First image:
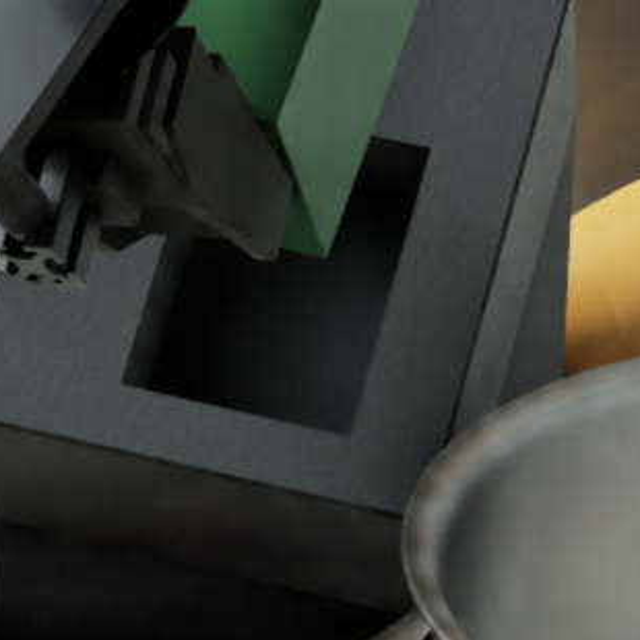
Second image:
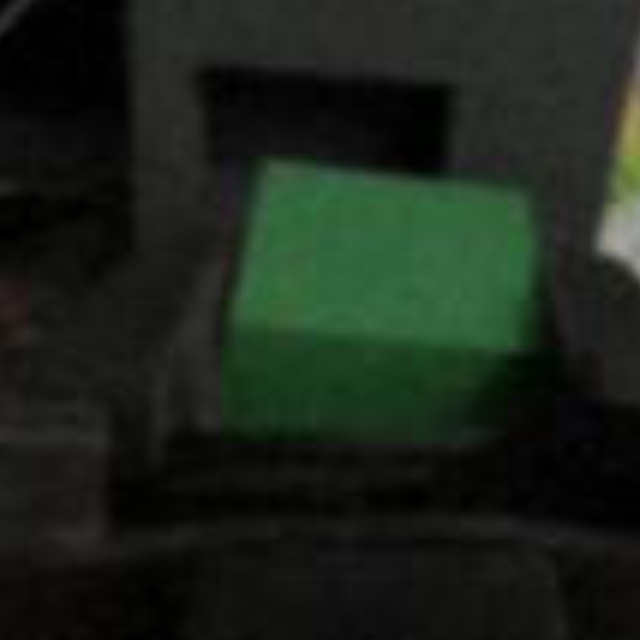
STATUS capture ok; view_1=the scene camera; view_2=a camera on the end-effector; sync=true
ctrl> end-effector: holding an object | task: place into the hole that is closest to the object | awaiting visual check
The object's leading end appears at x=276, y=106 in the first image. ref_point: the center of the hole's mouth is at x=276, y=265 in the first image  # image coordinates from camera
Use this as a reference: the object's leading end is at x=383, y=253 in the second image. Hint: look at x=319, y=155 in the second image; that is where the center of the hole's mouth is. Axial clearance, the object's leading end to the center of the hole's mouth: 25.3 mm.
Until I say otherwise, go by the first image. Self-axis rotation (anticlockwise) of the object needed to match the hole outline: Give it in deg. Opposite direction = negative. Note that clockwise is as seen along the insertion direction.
3
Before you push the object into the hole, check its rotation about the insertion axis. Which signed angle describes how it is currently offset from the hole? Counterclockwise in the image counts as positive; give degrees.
-3°
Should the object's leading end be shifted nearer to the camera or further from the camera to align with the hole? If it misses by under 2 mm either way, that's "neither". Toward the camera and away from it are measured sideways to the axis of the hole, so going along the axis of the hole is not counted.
Nearer
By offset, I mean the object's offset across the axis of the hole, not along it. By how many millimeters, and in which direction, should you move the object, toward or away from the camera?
10.4 mm toward the camera
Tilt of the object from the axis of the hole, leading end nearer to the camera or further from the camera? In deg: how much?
Nearer, 2°
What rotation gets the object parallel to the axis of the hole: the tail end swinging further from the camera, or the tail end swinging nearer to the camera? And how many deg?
Nearer, 2°
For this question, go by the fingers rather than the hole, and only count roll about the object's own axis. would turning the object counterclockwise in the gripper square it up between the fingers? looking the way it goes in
yes
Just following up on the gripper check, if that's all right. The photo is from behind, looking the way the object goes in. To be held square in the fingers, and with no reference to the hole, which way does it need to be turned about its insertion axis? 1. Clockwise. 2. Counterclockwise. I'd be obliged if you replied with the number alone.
2
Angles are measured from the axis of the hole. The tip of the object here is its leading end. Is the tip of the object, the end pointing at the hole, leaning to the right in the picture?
Yes
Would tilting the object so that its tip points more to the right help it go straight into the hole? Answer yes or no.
no
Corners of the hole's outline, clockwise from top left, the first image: x=207, y=100, x=431, y=148, x=349, y=436, x=120, y=384
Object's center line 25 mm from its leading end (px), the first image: x=241, y=11
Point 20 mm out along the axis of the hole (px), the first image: x=264, y=202
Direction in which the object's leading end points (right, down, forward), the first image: [0.19, 0.39, 0.90]
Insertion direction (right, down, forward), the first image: [0.10, 0.37, 0.92]
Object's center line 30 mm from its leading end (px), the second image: x=379, y=389
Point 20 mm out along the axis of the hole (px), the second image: x=309, y=231
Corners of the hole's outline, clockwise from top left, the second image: x=189, y=62, x=458, y=85, x=437, y=239, x=188, y=222
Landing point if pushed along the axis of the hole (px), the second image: x=387, y=155
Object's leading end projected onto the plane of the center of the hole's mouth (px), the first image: x=291, y=189
